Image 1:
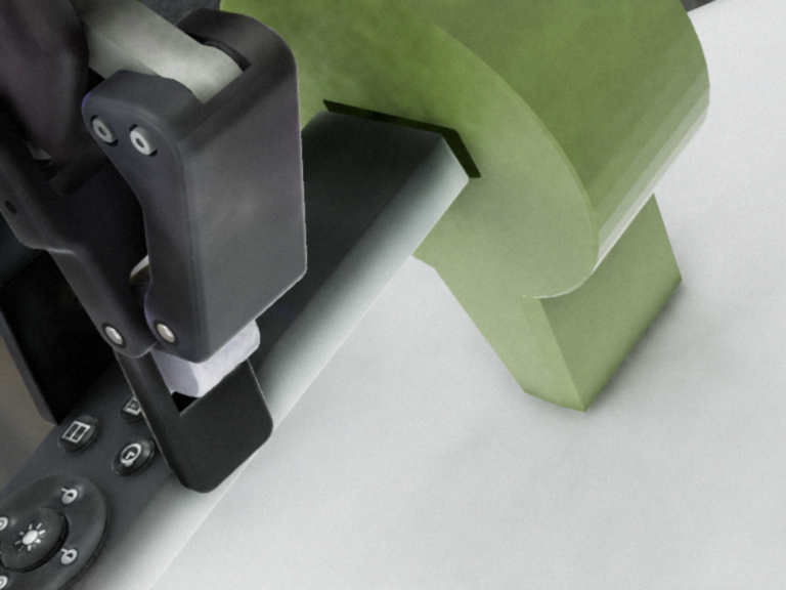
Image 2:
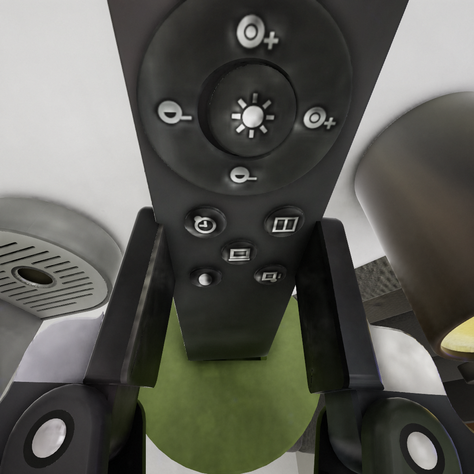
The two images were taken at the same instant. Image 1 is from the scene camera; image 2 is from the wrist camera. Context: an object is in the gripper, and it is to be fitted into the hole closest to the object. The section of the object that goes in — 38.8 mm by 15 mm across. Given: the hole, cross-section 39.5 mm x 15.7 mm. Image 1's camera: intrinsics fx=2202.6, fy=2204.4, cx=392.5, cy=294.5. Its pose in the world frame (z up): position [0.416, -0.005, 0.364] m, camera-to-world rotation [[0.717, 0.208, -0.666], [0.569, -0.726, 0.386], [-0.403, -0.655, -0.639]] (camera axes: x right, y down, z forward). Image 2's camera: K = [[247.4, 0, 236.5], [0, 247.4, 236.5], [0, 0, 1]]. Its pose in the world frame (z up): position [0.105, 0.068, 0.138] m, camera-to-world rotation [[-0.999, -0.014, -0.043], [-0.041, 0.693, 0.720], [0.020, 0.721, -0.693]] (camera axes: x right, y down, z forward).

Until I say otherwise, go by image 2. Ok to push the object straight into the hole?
No. Turn the object 3 degrees clockwise, as seen from its rear end. Then push it straight in.
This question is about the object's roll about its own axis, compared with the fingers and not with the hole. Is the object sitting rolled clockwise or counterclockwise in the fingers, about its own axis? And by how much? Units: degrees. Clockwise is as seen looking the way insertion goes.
5 degrees counterclockwise
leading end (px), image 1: [395, 144]
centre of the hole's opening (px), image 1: [401, 140]
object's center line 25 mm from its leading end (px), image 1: [325, 231]
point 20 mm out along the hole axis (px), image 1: [346, 208]
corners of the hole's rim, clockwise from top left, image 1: [321, 98], [456, 129], [485, 183], [351, 150]
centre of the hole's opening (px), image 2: [227, 344]
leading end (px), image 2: [227, 343]
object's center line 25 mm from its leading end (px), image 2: [229, 320]
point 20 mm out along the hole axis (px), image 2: [228, 327]
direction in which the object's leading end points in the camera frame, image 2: [-0.06, 0.71, 0.70]
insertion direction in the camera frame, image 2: [-0.05, 0.69, 0.72]
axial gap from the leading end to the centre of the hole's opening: 1.8 mm
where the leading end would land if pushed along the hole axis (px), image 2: [227, 345]
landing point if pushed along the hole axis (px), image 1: [400, 138]
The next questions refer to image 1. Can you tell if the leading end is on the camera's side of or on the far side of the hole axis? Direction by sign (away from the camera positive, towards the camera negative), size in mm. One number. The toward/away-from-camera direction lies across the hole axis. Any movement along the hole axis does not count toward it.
-0.2
